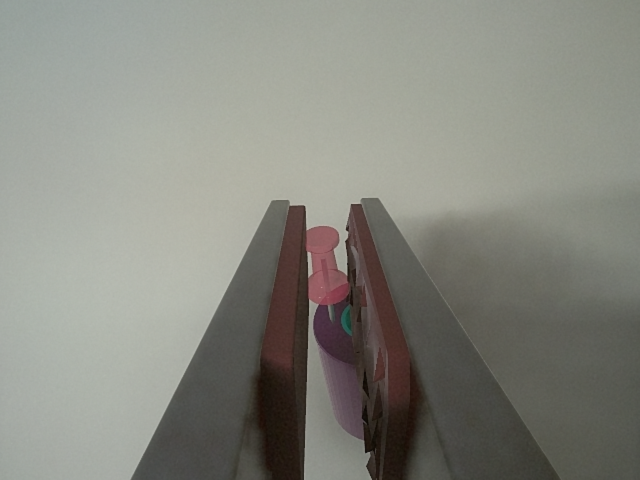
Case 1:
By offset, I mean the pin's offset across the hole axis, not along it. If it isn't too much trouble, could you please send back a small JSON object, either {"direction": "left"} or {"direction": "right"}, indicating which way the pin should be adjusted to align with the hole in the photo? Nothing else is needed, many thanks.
{"direction": "right"}

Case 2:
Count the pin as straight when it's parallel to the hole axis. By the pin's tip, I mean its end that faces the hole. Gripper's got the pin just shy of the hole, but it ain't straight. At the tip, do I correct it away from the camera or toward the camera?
Away

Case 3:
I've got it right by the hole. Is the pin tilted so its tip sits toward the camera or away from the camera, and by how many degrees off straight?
Tip toward the camera, 5.5°

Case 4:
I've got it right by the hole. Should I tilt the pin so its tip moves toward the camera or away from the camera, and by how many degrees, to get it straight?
Tip away from the camera, 5.5°

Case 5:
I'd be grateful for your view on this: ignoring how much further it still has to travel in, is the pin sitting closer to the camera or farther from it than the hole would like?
closer
